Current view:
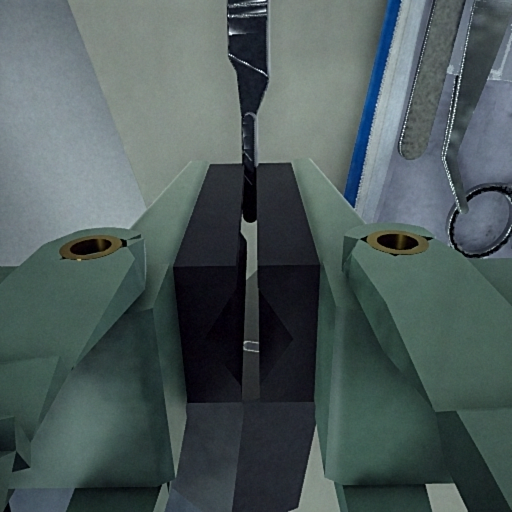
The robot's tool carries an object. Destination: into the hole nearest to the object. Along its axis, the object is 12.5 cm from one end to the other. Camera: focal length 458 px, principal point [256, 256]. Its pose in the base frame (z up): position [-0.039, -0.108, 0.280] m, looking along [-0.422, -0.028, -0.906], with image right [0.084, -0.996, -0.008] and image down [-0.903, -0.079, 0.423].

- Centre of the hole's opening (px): [254, 346]
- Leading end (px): [250, 222]
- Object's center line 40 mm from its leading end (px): [248, 25]
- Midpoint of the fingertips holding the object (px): [251, 212]
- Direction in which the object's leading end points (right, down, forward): [0.01, 0.98, 0.18]
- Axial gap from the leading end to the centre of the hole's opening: 34.4 mm
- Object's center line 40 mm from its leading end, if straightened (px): [272, 16]
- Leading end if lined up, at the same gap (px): [270, 220]
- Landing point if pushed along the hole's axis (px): [237, 351]

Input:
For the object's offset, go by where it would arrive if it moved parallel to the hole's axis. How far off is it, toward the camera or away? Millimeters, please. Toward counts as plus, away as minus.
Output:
+2.9 mm

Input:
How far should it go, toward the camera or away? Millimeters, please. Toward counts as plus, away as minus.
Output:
-2.9 mm

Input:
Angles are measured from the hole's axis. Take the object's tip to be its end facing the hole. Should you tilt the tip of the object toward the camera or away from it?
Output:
away

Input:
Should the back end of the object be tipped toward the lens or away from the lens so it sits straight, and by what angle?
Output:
Toward the lens, 15°

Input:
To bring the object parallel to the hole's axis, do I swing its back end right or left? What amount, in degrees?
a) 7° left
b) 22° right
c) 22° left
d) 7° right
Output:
d

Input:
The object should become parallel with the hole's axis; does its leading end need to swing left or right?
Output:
Left

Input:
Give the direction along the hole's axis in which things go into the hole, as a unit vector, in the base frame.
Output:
[-1.00, 0.02, 0.00]

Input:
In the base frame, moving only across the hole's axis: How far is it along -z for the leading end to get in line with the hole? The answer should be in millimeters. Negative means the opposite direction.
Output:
2.7

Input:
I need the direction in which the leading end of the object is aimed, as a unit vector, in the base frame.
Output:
[-0.96, -0.09, 0.26]

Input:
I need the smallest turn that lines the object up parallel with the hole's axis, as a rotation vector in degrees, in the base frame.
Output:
[0, -15, -7]
